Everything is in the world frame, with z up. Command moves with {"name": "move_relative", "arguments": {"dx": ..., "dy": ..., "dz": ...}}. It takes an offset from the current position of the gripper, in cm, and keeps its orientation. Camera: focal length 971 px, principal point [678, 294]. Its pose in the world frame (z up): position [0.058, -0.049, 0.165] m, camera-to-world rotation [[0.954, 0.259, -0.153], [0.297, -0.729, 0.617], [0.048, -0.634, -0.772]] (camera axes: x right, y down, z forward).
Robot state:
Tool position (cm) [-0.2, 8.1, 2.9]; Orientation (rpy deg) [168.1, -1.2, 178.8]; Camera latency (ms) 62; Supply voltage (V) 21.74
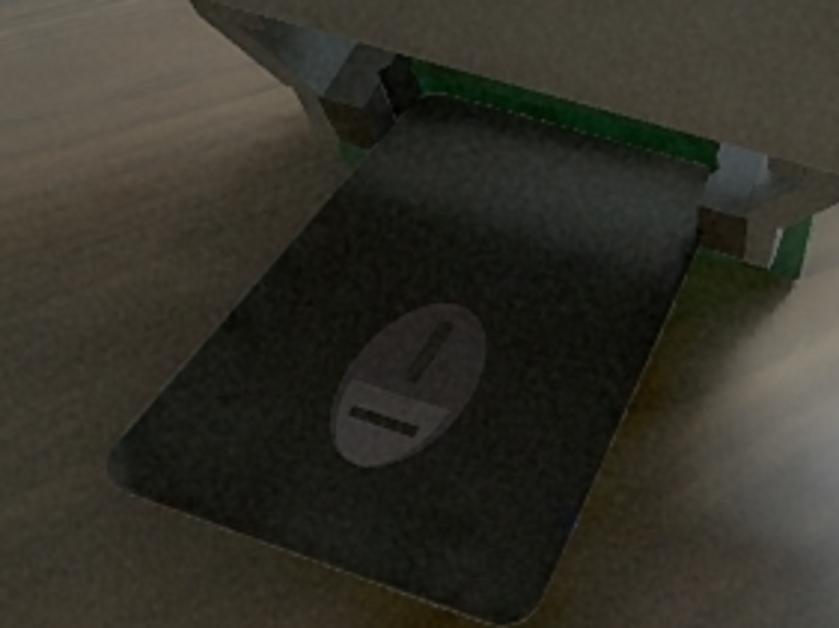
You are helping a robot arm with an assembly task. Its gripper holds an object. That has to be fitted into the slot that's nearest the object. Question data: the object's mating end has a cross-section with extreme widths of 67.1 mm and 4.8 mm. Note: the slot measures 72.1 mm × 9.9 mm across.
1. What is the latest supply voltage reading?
21.74 V
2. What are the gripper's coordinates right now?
[-0.2, 8.1, 2.9]
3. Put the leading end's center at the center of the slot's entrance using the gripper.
{"name": "move_relative", "arguments": {"dx": -0.2, "dy": 0.5, "dz": -0.4}}
